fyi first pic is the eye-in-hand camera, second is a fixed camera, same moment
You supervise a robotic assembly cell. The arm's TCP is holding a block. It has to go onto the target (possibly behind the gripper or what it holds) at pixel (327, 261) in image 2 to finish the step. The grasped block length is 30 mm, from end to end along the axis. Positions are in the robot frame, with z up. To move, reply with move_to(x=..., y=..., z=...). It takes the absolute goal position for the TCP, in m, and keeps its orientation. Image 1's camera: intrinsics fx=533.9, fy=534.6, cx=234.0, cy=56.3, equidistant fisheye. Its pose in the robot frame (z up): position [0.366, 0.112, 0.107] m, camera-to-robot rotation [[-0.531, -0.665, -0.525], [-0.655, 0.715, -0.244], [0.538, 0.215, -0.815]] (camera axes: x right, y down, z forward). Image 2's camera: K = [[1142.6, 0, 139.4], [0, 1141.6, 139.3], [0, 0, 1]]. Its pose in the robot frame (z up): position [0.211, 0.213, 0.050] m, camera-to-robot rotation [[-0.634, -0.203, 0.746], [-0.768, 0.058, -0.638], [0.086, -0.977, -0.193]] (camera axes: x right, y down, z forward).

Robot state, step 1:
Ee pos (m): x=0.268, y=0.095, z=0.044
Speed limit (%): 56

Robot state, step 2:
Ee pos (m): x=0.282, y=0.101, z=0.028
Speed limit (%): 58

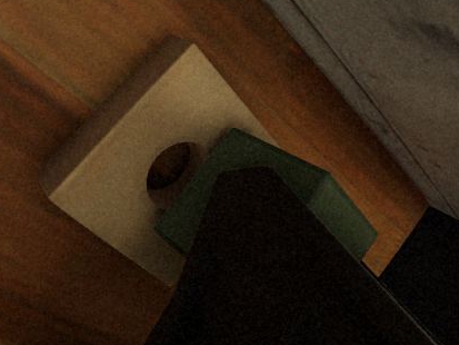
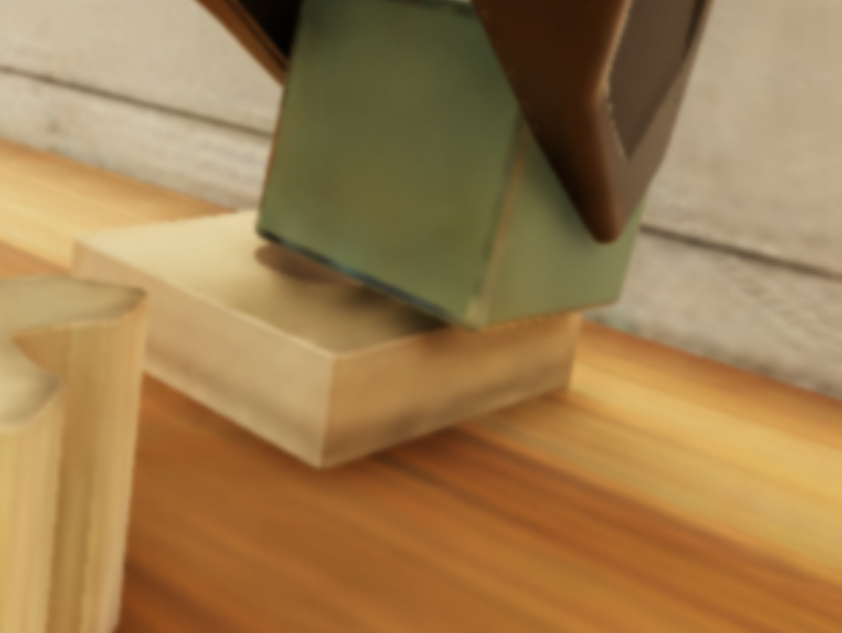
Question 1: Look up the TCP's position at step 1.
x=0.268, y=0.095, z=0.044

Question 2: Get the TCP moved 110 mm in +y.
move_to(x=0.282, y=0.211, z=0.028)

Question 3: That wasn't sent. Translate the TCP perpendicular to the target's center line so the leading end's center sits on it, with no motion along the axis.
move_to(x=0.295, y=0.103, z=0.028)

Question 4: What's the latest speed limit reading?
58%
